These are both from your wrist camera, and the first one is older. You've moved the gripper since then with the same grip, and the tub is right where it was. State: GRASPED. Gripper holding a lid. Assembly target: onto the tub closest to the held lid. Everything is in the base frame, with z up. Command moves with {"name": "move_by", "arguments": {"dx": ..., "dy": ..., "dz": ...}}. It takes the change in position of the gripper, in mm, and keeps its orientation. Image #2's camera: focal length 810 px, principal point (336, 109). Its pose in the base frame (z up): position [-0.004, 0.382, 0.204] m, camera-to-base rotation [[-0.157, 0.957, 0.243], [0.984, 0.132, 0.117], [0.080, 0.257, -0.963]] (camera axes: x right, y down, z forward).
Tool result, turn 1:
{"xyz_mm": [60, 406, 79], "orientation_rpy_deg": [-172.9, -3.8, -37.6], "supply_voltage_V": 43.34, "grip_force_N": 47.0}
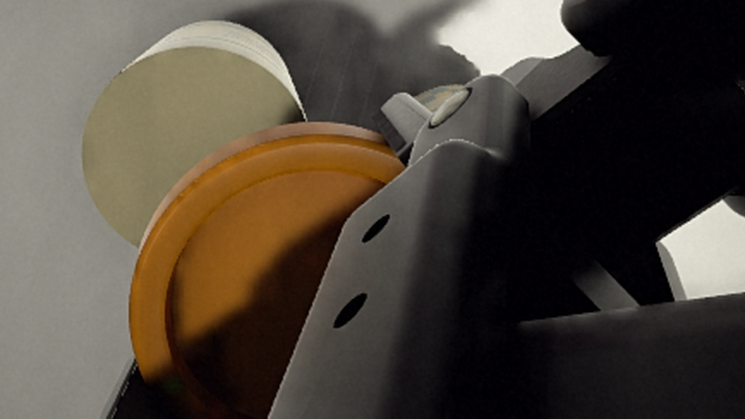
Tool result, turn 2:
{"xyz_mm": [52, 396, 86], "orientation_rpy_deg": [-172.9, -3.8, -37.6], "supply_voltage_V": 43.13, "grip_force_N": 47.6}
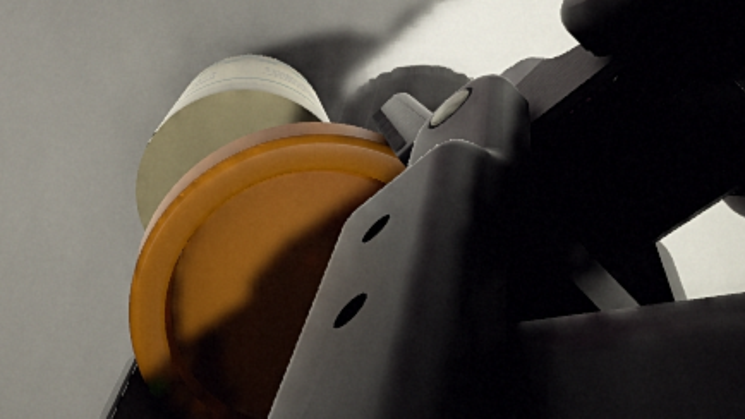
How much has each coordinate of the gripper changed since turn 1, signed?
[-8, -10, 7]
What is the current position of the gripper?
[52, 396, 86]
